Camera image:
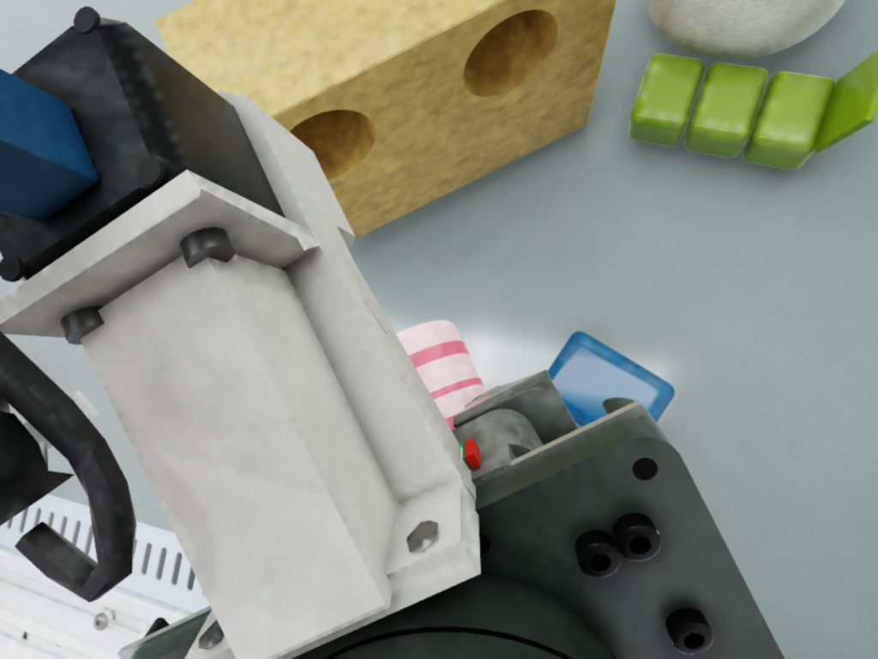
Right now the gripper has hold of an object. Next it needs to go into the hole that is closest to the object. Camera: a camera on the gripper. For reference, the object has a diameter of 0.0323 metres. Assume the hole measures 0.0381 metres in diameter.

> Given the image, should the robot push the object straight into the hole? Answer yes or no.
Yes. It's lined up and straight, so guide it straight in.
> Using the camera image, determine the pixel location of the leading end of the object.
(409, 340)
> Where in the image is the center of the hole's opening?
(327, 148)
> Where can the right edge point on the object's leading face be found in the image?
(452, 321)
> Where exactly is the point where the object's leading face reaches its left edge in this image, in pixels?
(366, 358)
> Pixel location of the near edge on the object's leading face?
(403, 328)
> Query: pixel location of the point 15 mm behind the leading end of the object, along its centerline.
(427, 380)
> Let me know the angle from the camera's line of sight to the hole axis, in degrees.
55°
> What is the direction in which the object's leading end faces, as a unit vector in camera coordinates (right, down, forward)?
[-0.40, -0.88, 0.26]
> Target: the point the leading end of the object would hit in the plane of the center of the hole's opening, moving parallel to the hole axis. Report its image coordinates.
(324, 152)
